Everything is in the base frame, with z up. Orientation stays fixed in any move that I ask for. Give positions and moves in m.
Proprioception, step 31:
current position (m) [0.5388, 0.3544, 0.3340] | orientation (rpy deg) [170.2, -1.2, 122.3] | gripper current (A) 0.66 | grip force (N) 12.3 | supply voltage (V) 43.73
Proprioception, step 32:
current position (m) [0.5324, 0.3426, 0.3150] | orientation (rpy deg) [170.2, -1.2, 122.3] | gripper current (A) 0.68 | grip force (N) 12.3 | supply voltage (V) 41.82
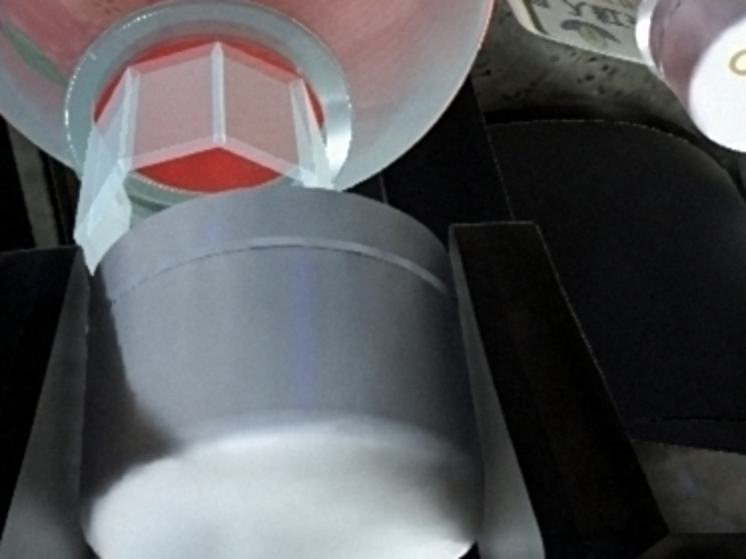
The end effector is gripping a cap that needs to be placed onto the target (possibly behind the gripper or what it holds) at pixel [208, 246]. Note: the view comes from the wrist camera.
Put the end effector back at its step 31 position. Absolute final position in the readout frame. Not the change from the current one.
[0.5388, 0.3544, 0.3340]
